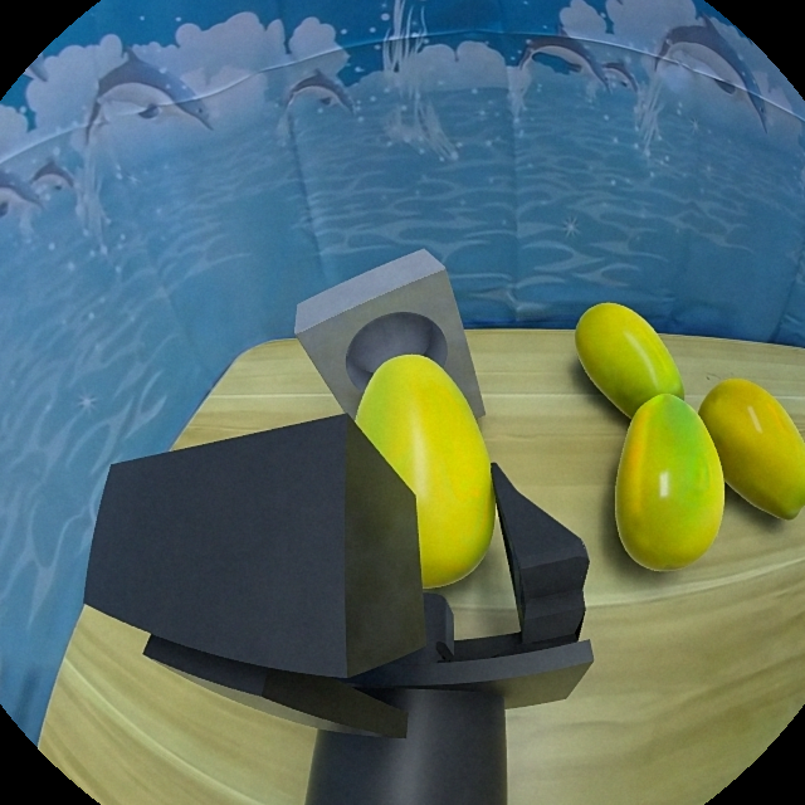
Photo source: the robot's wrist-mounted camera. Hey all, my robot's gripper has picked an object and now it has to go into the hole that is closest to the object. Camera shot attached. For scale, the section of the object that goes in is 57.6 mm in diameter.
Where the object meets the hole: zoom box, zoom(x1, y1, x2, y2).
zoom(280, 220, 720, 660)
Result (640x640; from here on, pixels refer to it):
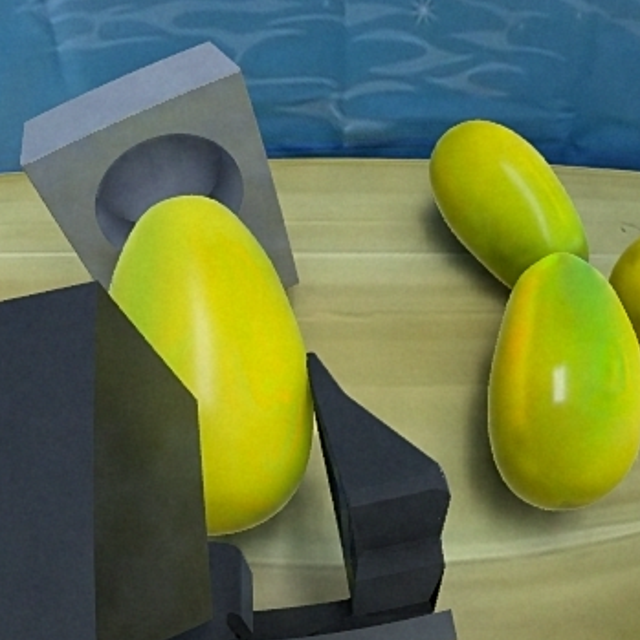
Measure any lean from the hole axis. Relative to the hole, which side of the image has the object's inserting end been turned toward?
Right
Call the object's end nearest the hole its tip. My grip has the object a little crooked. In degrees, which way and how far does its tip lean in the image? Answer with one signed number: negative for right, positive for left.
-13°
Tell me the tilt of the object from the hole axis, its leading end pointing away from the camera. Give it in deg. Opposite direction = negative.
-20
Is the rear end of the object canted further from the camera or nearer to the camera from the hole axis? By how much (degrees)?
20° further
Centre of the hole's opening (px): (171, 202)
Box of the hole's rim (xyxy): [95, 133, 243, 261]
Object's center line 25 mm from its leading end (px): (191, 274)
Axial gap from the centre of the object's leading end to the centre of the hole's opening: 10 mm
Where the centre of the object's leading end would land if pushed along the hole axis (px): (177, 200)
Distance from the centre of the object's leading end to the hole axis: 3 mm
